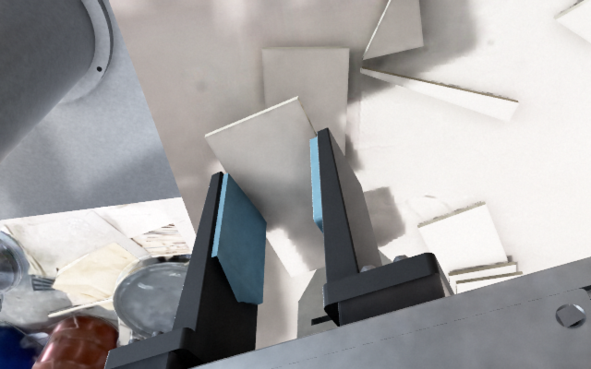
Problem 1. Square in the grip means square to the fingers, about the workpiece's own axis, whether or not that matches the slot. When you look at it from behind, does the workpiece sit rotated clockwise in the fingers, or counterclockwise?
counterclockwise

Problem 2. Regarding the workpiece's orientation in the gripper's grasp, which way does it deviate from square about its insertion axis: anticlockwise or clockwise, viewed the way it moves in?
Anticlockwise

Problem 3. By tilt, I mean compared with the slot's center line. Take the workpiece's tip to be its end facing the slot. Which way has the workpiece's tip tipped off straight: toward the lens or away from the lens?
Toward the lens, by 1.8°.

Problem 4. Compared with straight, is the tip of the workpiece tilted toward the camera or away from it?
The tip is tilted 1.8° toward the camera.

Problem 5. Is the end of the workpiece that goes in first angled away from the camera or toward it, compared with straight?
toward

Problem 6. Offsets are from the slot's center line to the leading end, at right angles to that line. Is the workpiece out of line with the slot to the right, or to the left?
right

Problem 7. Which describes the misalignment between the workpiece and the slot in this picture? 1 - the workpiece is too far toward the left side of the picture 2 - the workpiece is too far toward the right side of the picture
2

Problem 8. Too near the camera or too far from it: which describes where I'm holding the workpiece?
Too far from it.

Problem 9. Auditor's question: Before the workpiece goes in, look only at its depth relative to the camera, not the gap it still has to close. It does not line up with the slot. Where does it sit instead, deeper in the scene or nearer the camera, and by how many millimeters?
Deeper in the scene, 4.3 mm

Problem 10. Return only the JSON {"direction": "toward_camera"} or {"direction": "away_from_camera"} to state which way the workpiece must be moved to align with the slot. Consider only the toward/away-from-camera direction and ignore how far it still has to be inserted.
{"direction": "toward_camera"}
